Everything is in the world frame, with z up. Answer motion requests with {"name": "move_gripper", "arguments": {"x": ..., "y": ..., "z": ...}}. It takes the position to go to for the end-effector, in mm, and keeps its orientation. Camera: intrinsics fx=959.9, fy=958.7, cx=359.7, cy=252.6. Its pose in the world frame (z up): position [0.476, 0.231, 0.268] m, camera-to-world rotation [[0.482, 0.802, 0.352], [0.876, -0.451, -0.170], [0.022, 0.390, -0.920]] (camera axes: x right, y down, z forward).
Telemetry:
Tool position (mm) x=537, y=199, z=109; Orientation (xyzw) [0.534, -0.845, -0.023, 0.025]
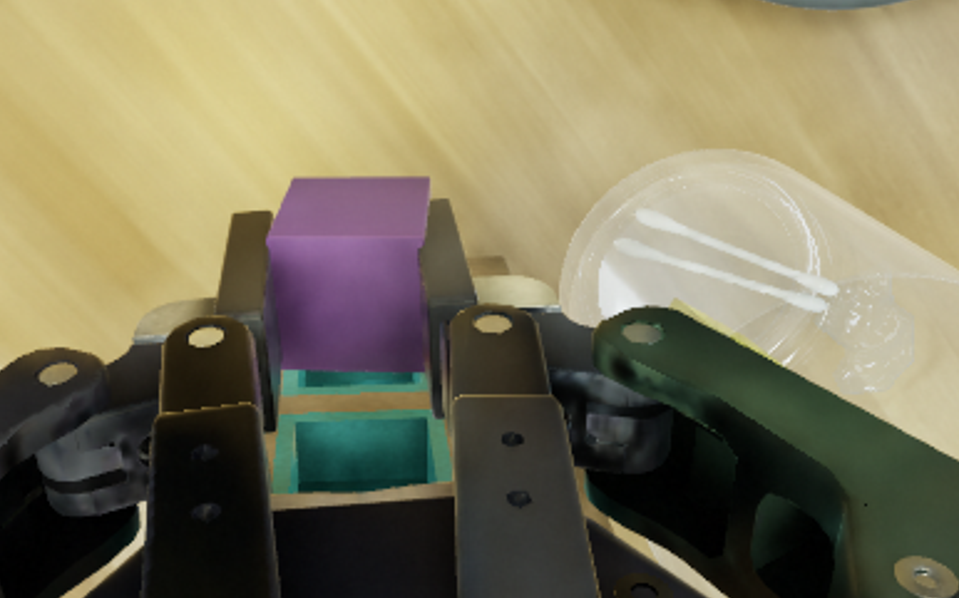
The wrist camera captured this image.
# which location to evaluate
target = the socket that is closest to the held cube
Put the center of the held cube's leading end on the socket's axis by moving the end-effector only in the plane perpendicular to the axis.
{"name": "move_gripper", "arguments": {"x": 537, "y": 199, "z": 104}}

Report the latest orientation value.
[0.534, -0.845, -0.023, 0.025]
